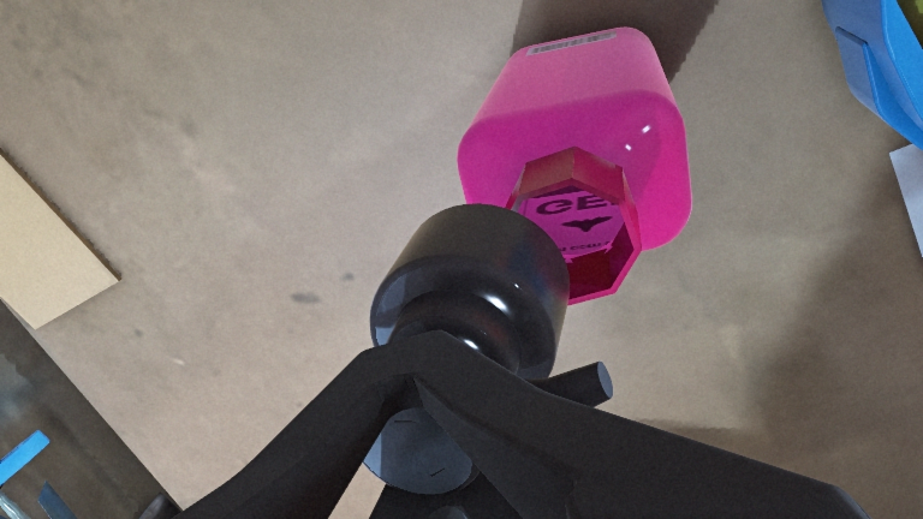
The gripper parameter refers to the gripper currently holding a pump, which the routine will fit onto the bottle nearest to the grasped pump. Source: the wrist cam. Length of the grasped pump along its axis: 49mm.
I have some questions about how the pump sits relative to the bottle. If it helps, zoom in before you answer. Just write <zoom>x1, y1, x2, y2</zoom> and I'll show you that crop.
<zoom>340, 89, 770, 519</zoom>
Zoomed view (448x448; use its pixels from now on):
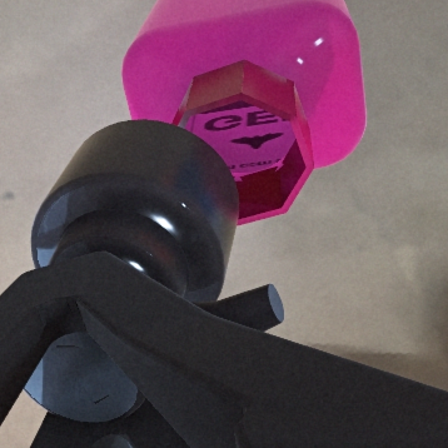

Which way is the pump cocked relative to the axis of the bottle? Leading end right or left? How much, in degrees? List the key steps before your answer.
Leading end at [150, 199]
30 mm back along its center line: [110, 293]
If it were straight, that would be at [124, 289]
The difference has a component of 13.5 px left
At about 6.08 px/mm, that's 13.5 / 6.08 = 2.2 mm
Its rear end leans asin(2.2 / 30) = 4° that way, so its leading end points right
So: right, 4°

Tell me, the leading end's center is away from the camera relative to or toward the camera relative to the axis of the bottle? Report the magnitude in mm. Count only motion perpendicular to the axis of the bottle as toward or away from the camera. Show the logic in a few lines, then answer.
Leading end at [150, 199], bottle at [237, 163]
Gap along the axis ≈ 5.6 mm
Pushed straight on, it lands at [154, 186]
Its miss has a component of 37.7 px away from the camera
Scale that way ≈ 4.38 px/mm
Offset = 37.7 / 4.38 = 8.6 mm
So: away, 8.6 mm

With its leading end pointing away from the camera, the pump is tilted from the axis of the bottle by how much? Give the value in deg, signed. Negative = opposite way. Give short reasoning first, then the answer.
If it were straight, the pump would be seen about 31° from end-on
It's seen about 34° from end-on
Its rear end leans 34 - 31 = 3° away from the camera, so its leading end points toward the camera
So: -3
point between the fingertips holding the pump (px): [86, 324]
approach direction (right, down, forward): [0.17, -0.46, 0.87]
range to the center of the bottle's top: 14.7 cm
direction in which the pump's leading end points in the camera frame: [0.25, -0.49, 0.84]
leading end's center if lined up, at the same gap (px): [236, 176]
